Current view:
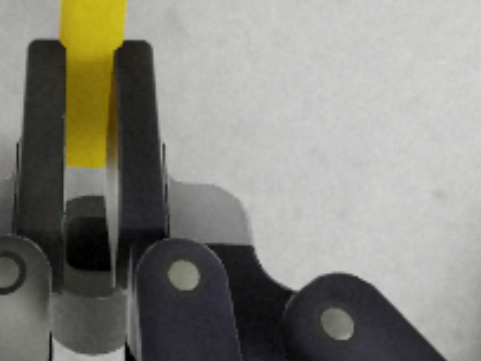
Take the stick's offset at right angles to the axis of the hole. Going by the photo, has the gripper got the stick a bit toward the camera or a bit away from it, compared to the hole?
A bit away from the camera, 3.4 mm.
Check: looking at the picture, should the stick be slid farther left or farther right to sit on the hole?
Farther right
